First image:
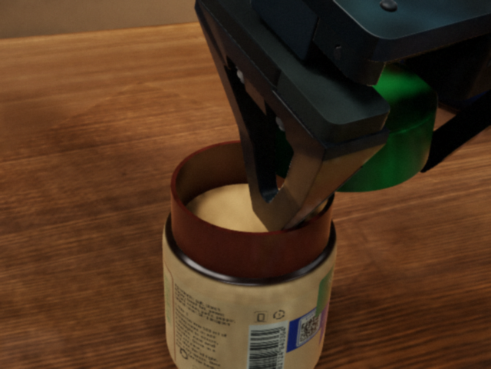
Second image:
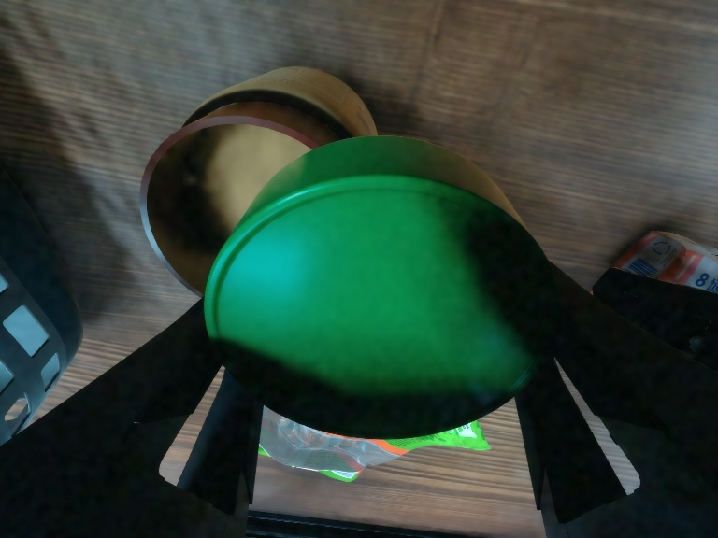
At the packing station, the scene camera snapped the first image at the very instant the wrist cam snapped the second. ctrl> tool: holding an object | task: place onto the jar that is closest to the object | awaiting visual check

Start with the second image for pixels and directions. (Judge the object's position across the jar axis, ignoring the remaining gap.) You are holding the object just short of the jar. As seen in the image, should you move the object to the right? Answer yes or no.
No
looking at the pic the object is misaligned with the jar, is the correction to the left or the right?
to the left
